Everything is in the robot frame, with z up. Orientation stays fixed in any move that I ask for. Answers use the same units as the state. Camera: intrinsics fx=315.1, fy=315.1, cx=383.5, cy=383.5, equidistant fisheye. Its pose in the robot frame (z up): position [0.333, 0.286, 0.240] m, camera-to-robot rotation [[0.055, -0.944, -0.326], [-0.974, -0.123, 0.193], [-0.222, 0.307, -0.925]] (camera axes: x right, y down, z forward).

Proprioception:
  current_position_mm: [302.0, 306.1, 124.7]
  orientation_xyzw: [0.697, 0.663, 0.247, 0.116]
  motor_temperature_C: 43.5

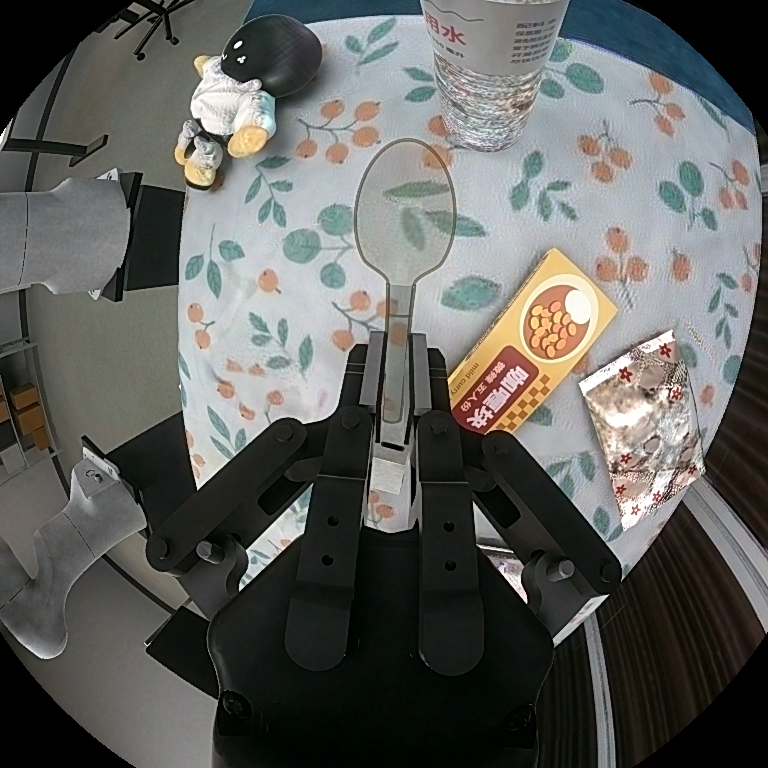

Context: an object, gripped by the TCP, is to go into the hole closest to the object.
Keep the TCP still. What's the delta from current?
[0.0, 0.0, 0.0]
